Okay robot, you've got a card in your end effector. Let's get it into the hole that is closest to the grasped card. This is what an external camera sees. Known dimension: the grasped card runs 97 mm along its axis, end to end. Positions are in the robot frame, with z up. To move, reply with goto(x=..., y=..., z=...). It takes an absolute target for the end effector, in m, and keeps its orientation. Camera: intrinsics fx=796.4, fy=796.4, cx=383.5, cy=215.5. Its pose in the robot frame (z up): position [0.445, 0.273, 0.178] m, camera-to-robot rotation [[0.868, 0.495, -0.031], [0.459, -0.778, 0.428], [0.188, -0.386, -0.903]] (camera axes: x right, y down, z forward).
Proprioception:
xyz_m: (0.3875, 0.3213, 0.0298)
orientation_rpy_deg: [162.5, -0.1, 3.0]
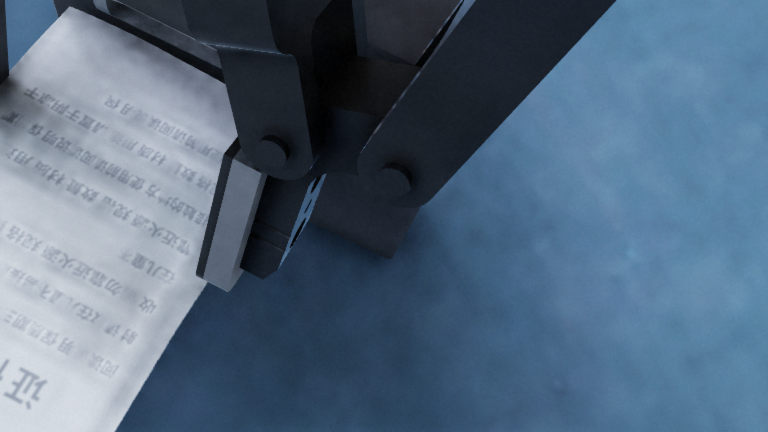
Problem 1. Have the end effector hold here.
goto(x=0.3875, y=0.3213, z=0.0298)
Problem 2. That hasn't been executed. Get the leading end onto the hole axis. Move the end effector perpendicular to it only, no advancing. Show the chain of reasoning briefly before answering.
Now at (0.3875, 0.3213, 0.0298)
Move by (0.0098, 0.0007, 0.0031)
x: 0.3875 + 0.0098 = 0.3973
y: 0.3213 + 0.0007 = 0.3220
z: 0.0298 + 0.0031 = 0.0329
Final answer: goto(x=0.3973, y=0.3220, z=0.0329)
